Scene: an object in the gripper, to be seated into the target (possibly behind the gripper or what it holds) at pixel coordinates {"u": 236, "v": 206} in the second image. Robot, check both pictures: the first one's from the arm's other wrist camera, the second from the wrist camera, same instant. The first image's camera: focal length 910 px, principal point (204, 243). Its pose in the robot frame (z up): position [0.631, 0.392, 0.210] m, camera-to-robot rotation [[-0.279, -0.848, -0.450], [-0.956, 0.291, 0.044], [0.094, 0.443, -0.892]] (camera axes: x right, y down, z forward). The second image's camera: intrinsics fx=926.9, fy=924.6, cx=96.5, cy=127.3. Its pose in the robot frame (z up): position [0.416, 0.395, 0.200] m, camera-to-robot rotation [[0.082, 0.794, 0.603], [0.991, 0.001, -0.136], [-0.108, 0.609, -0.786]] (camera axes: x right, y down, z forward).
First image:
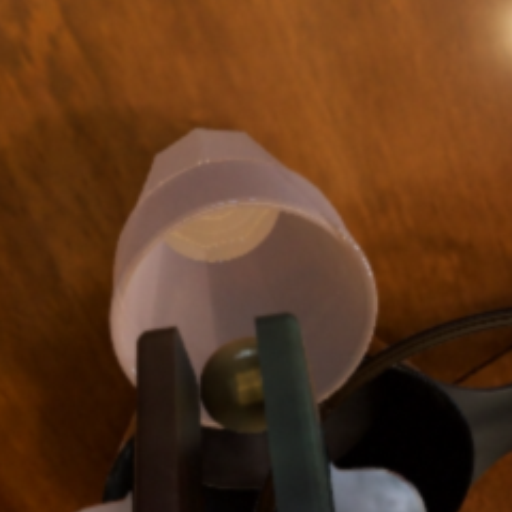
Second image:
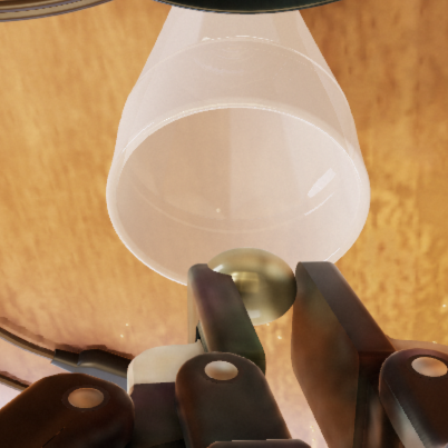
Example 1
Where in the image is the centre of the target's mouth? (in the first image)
(245, 322)

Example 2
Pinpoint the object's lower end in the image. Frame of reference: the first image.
(247, 375)

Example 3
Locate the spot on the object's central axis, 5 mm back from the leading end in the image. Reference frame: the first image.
(251, 390)

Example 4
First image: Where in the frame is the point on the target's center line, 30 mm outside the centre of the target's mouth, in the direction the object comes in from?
(270, 420)

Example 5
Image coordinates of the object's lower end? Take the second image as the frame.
(247, 271)

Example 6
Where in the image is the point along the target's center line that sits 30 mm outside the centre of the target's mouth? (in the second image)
(237, 325)

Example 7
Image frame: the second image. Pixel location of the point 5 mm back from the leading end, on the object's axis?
(247, 293)

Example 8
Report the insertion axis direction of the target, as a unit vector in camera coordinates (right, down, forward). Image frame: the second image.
[0.11, -0.61, 0.79]

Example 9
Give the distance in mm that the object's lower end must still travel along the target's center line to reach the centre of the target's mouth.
17.0 mm

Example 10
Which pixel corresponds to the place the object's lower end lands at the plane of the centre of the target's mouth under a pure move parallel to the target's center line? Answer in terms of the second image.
(246, 208)

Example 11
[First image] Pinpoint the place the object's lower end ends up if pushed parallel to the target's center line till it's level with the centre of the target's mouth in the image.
(234, 323)

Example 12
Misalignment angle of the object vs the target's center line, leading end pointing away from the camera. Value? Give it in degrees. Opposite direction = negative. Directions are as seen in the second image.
-4

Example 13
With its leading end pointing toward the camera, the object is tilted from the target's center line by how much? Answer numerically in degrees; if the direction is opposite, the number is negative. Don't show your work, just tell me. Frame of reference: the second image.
4

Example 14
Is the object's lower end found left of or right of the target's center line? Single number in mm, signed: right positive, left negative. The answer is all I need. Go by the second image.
1.9

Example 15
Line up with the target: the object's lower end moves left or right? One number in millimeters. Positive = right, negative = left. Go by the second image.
-1.9

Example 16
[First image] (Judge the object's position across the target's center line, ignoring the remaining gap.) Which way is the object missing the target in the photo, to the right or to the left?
It's missing it to the left.
